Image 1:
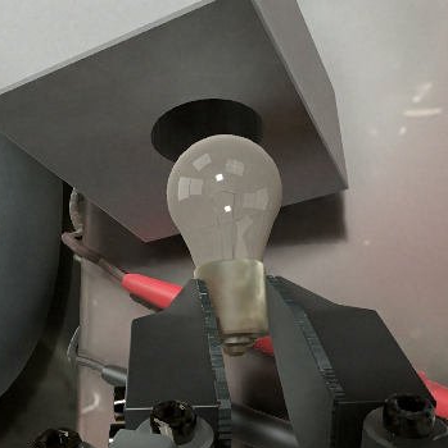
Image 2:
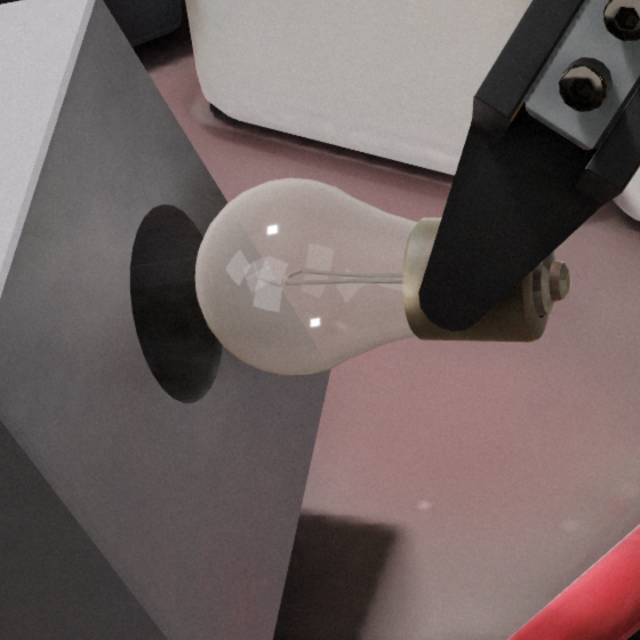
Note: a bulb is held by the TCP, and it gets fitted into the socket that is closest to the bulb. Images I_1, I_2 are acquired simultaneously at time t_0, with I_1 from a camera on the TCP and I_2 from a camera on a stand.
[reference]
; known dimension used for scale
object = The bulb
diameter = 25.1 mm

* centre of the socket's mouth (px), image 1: (207,135)
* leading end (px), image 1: (219,140)
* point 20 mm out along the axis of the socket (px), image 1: (212,212)
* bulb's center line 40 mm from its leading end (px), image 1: (232,316)
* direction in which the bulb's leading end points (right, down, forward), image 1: [-0.05, -0.98, 0.18]
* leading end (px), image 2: (201,275)
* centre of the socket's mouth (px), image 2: (178,303)
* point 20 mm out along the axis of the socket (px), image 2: (319,283)
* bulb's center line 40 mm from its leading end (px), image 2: (501,280)
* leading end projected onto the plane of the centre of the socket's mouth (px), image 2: (180,278)
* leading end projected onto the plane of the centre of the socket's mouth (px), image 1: (219,128)
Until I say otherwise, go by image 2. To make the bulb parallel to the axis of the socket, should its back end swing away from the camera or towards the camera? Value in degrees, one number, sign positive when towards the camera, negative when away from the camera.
4
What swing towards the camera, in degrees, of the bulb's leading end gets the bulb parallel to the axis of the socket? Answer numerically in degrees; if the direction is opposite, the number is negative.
-4
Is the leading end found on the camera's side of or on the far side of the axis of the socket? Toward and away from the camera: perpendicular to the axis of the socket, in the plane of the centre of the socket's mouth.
far side
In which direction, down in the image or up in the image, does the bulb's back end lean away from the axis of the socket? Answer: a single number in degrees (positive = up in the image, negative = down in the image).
-9
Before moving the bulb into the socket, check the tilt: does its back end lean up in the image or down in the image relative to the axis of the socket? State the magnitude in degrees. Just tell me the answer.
down, 9 deg
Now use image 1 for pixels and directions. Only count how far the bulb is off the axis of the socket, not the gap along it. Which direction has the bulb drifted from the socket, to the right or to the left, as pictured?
It has drifted to the right.
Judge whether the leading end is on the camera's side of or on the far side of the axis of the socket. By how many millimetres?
camera's side, 2 mm
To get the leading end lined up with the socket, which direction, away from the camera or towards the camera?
away
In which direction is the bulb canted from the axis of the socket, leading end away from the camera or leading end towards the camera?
towards
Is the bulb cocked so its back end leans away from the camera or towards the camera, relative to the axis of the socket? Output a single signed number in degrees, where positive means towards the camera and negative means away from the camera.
-10
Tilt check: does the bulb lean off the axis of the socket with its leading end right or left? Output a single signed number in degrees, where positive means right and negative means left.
0
